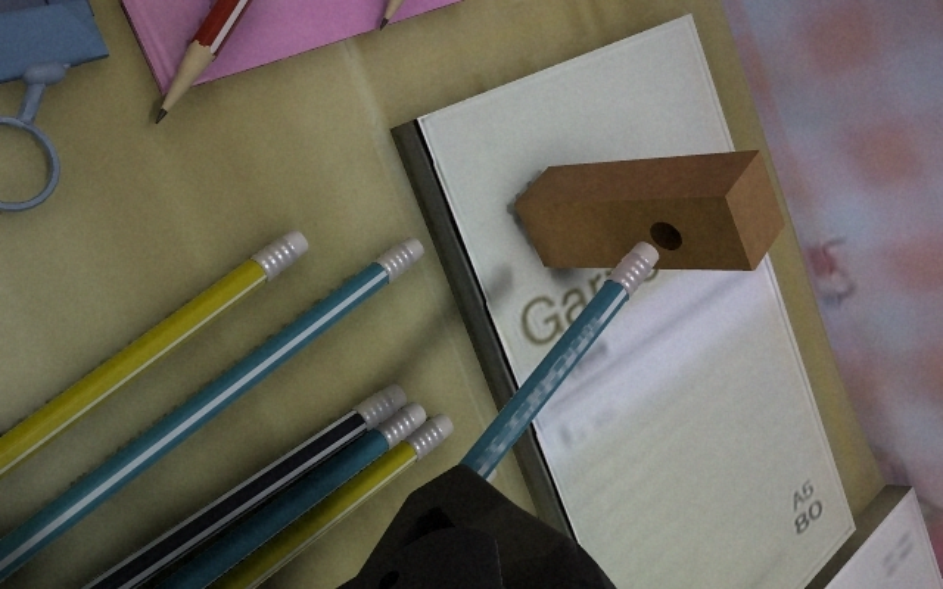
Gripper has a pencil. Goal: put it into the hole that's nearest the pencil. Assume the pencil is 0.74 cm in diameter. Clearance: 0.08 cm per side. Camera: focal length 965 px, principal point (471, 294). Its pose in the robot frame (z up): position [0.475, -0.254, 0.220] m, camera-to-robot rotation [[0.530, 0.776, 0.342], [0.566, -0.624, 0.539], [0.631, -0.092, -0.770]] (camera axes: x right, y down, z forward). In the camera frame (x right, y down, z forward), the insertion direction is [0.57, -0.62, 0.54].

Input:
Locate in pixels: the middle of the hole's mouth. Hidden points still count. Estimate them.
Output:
(665, 236)
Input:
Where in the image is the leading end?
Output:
(648, 250)
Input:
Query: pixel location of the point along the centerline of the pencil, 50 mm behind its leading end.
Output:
(534, 393)
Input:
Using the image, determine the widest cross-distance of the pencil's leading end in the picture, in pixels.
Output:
27 px
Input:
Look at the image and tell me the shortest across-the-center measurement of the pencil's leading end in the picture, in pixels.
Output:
16 px
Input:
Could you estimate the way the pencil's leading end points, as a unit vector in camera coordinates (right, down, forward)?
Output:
[0.59, -0.66, 0.46]
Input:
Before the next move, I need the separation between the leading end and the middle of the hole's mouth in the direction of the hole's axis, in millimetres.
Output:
12 mm
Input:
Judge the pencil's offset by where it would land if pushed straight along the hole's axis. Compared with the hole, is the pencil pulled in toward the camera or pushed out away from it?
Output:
Pulled in
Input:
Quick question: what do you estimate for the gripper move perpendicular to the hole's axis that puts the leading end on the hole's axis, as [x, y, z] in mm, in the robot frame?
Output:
[3.6, 0.0, -3.4]
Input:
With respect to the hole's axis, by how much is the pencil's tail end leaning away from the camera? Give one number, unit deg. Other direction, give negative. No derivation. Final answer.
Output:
5
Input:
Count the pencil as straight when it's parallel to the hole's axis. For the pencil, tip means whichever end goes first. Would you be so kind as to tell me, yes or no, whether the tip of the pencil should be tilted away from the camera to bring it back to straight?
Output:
Yes
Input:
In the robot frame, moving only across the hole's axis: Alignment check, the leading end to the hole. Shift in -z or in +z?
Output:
-z
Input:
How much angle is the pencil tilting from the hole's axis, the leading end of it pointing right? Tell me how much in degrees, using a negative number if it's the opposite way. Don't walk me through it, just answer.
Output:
1
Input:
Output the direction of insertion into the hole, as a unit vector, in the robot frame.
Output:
[0.00, 1.00, 0.00]
